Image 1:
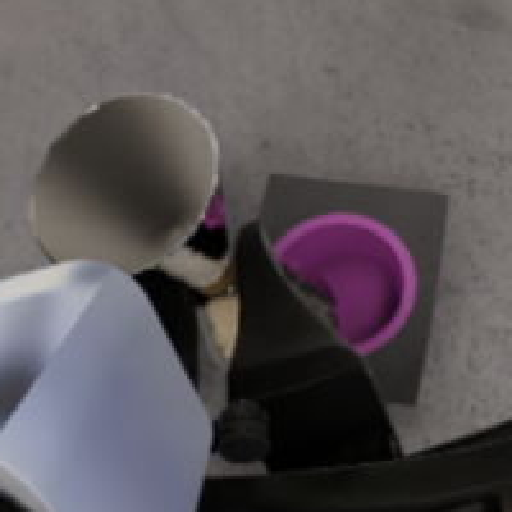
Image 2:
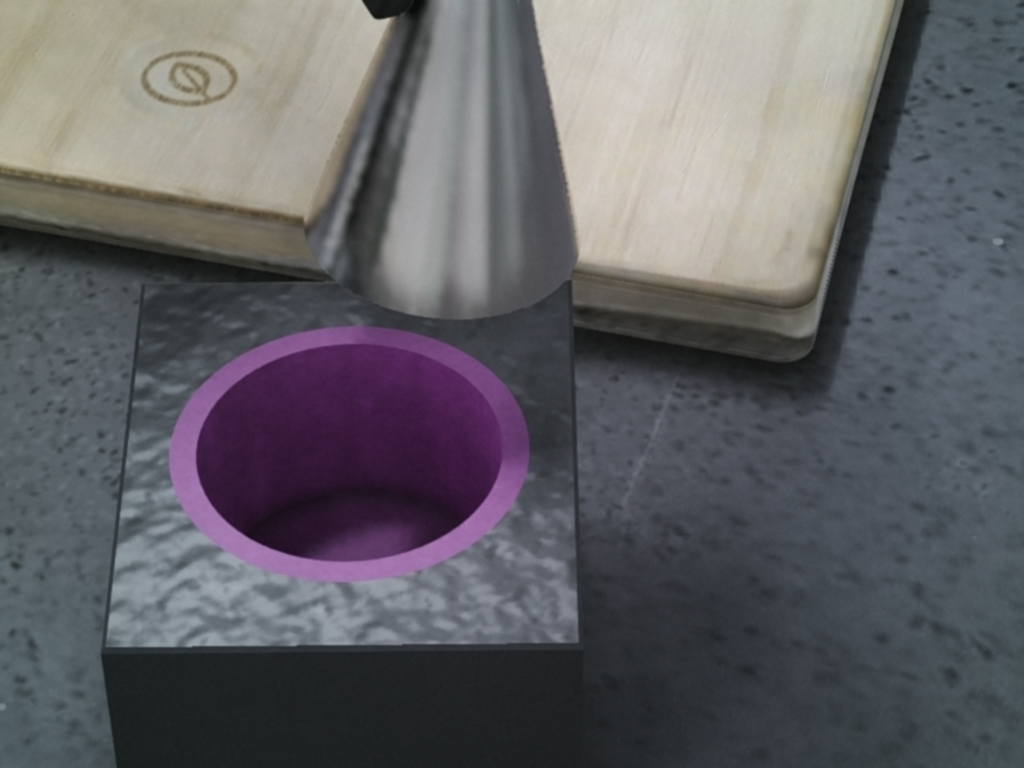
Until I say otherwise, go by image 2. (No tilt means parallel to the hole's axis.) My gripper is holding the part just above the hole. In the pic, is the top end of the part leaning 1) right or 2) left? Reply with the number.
1

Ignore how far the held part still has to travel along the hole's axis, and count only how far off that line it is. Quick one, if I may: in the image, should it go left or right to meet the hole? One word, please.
left

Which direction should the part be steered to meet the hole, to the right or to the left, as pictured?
It should be steered to the left.

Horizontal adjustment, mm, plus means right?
-17.2 mm

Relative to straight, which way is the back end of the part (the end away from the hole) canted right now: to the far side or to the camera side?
Far side

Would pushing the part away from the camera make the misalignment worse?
Yes
